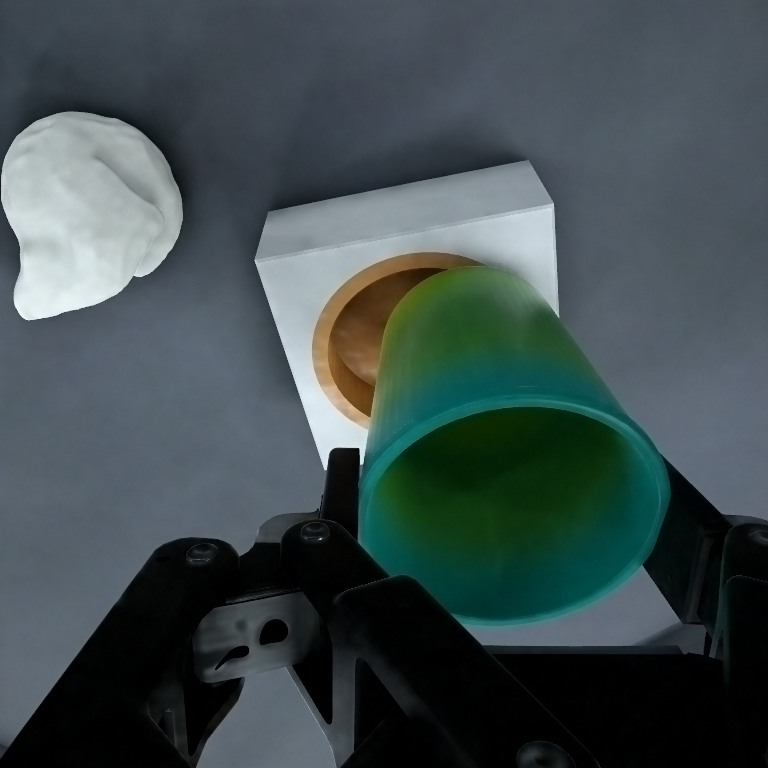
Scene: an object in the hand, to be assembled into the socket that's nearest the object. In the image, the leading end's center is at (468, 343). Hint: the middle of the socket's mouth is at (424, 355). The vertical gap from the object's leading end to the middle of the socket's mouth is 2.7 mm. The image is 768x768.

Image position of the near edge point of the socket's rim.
(407, 269)
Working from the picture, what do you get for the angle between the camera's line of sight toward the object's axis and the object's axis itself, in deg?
31
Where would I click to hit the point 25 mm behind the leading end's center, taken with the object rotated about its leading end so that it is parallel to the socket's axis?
(479, 392)
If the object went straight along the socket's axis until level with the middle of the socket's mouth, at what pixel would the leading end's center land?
(467, 338)
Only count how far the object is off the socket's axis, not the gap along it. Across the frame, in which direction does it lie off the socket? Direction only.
right
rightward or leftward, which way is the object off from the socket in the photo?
rightward
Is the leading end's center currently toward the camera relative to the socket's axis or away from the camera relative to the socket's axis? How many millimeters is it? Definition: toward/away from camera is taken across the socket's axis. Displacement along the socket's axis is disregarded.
3 mm toward
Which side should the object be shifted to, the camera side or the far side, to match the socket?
The far side, 3 mm.
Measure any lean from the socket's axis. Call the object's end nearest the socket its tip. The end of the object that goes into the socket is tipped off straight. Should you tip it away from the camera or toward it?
toward
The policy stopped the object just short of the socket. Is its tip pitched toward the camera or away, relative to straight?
Its tip is pitched away from the camera.
